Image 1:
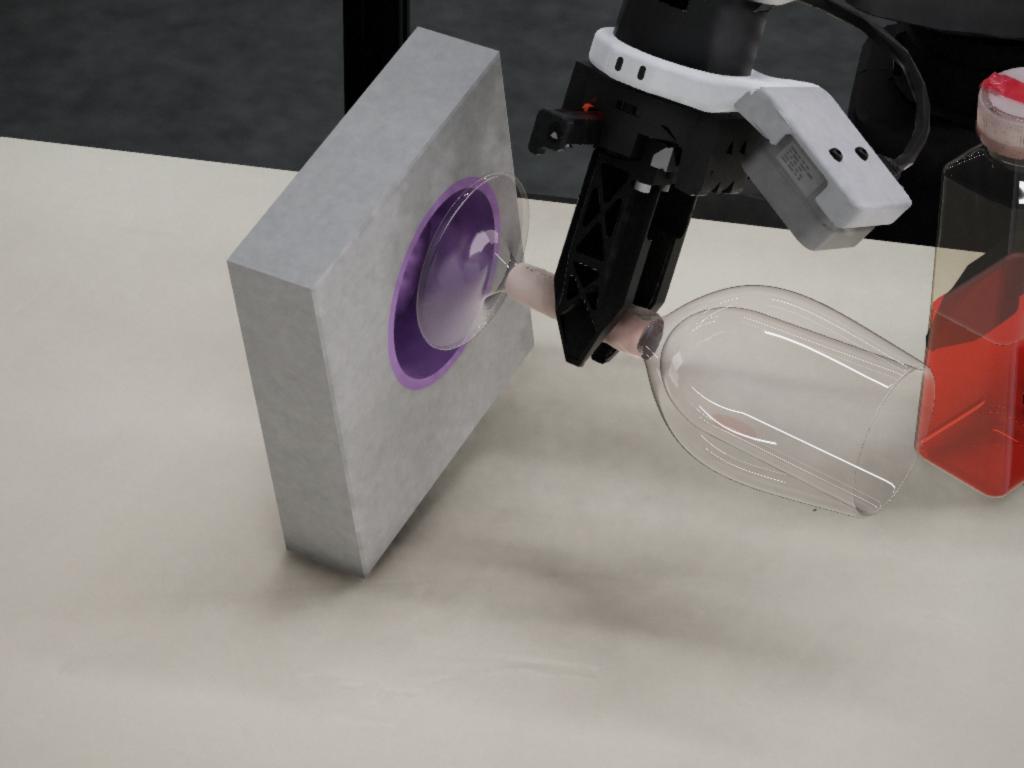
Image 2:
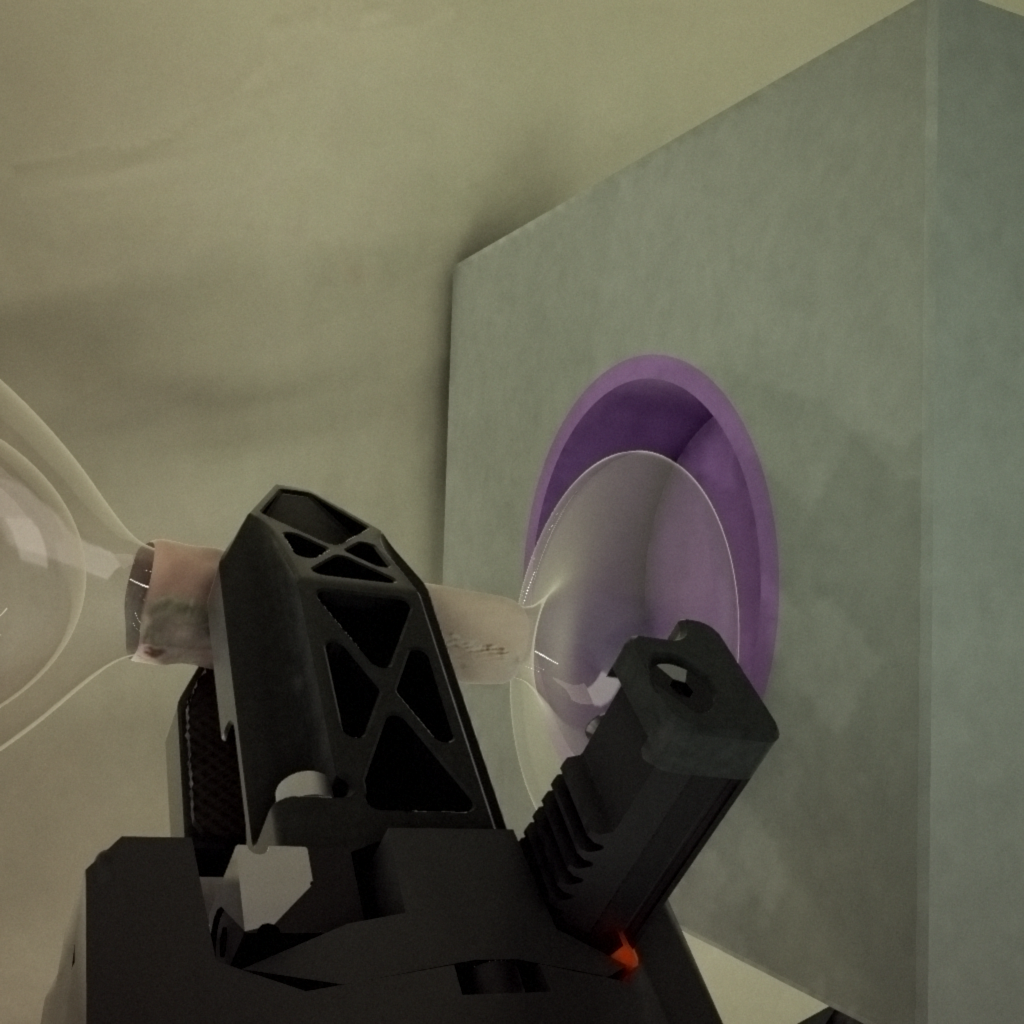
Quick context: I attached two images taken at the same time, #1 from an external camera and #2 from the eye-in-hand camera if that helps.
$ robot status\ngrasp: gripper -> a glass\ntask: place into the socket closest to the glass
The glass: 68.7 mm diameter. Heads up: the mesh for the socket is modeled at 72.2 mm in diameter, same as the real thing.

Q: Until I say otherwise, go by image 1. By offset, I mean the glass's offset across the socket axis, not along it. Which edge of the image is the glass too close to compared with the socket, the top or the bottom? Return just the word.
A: top
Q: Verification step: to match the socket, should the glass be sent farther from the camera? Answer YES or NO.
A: NO
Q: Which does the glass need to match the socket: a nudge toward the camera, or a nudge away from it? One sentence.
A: It needs a nudge toward the camera.
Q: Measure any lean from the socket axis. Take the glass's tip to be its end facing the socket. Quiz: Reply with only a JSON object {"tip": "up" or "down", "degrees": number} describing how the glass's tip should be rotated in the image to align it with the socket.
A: {"tip": "down", "degrees": 4}
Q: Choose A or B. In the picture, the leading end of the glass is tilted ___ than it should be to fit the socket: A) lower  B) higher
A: B
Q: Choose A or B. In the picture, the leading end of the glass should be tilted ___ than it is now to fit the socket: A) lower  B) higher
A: A
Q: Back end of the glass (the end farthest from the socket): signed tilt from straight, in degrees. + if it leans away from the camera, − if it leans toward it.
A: -3°
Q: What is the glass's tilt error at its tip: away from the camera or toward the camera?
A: The tip is off by 3° away from the camera.
